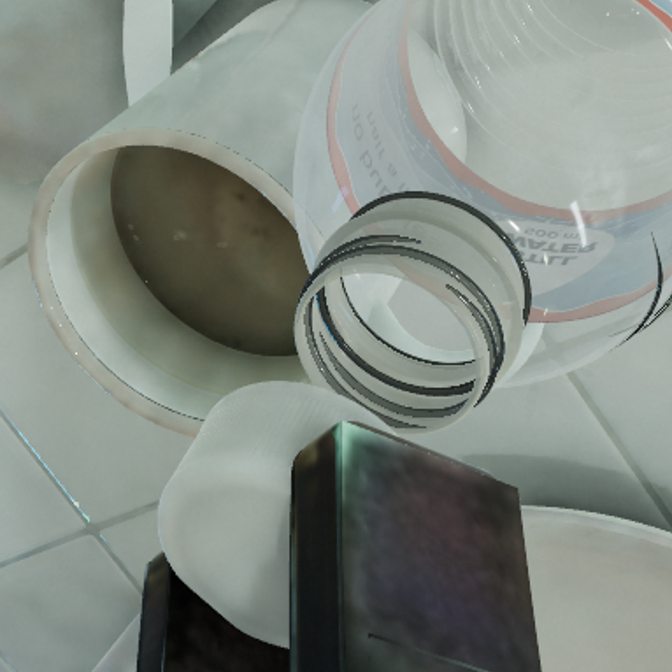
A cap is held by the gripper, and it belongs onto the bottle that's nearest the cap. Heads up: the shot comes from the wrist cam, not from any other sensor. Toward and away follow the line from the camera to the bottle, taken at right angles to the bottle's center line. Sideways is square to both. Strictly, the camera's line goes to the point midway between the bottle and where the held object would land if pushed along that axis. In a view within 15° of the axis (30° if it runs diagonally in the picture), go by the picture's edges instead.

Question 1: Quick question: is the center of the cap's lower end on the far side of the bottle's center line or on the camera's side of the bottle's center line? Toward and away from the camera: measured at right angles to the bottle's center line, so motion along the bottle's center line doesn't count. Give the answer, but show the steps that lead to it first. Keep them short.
Leading end at (312, 477), bottle at (385, 354)
Gap along the axis ≈ 21.6 mm
Pushed straight on, it lands at (381, 366)
Its miss has a component of 12.1 px away from the camera
Scale that way ≈ 6.45 px/mm
Offset = 12.1 / 6.45 = 1.9 mm
Answer: far side

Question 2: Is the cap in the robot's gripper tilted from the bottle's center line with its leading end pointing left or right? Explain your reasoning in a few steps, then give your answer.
Leading end at (312, 477)
10 mm back along its center line: (278, 544)
If it were straight, that would be at (274, 539)
The difference has a component of 5.6 px right
At about 10.15 px/mm, that's 5.6 / 10.15 = 0.6 mm
Its back end leans asin(0.6 / 10) = 3° that way, so its leading end points left
Answer: left
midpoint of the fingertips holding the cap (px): (318, 519)
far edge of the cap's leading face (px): (271, 544)
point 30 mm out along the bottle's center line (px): (283, 516)
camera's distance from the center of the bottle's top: 14.9 cm
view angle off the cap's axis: 48°
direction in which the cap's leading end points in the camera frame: [0.39, -0.51, 0.77]
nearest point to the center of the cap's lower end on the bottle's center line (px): (316, 465)
